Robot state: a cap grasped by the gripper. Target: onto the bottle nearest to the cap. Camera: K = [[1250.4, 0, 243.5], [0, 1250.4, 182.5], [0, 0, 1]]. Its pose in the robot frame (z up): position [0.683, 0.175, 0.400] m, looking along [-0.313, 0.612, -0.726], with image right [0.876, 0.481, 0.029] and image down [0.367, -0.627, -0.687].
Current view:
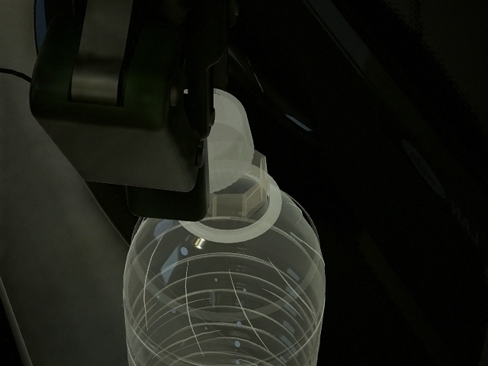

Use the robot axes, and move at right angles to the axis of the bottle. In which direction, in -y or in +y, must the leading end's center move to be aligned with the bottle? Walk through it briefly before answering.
Move right ≈ 7.1 mm, along [0.87, 0.48, 0.00]
Move away from the camera ≈ -0.1 mm, along [-0.48, 0.87, 0.00]
y: 7.1 × 0.48 + -0.1 × 0.87 = 3.3 mm
Answer: +y

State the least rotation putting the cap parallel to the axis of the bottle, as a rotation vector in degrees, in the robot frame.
[-7, 8, 0]

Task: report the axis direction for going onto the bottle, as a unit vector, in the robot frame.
[0.00, 0.00, -1.00]

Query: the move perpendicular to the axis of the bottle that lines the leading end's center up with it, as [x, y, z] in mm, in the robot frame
[6.2, 3.4, 0.0]

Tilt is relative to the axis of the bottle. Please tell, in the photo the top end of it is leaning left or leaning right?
left

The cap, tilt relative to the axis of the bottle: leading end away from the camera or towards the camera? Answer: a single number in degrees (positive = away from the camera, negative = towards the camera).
3
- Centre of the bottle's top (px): (227, 168)
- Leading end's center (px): (203, 155)
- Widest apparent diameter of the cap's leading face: 104 px
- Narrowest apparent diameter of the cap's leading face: 76 px
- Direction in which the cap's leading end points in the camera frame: [0.15, 0.64, 0.75]
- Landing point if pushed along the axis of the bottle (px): (203, 167)
